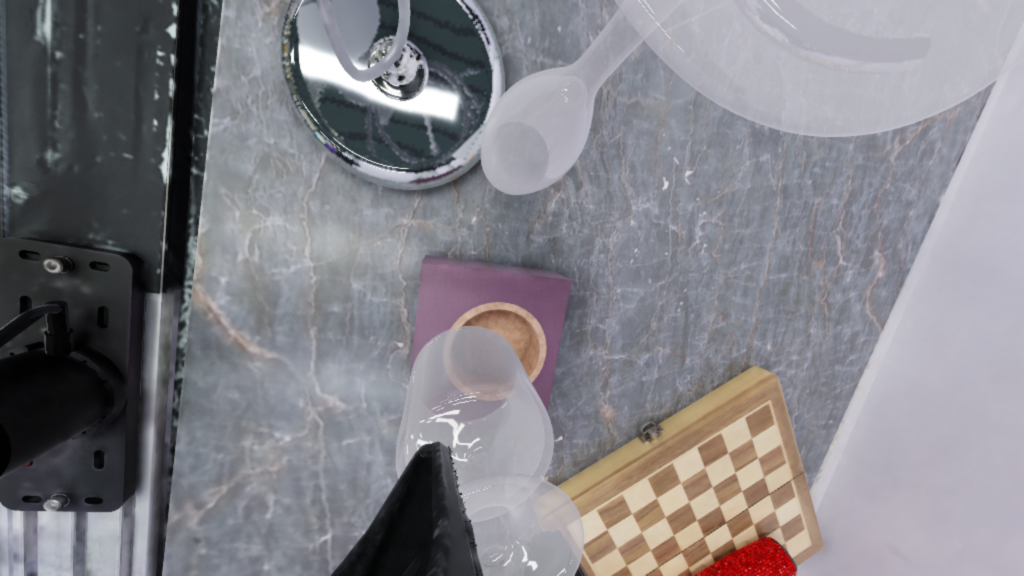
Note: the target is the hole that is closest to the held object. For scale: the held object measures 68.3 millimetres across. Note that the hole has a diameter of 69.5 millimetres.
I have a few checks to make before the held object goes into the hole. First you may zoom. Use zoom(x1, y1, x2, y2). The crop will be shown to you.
zoom(230, 186, 620, 576)
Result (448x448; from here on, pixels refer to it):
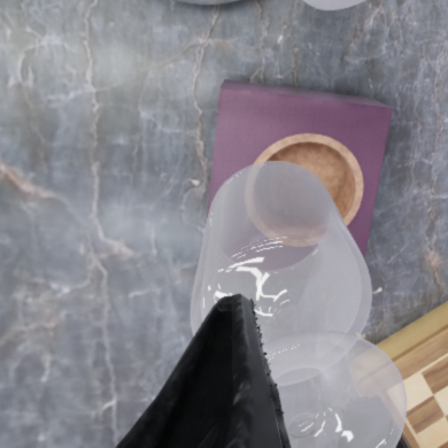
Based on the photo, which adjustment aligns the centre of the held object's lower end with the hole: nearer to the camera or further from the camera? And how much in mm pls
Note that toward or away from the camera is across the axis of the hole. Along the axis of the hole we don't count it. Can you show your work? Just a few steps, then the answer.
Leading end at (272, 219), hole at (305, 191)
Gap along the axis ≈ 40.1 mm
Pushed straight in, it lands at (268, 190)
Its miss has a component of 12.0 px nearer to the camera
Scale that way ≈ 1.4 px/mm
Offset = 12.0 / 1.4 = 8.6 mm
So: 8.6 mm further
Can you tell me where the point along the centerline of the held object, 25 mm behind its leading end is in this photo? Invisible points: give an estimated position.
(276, 244)
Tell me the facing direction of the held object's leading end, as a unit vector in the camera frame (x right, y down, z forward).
[-0.21, -0.22, 0.95]
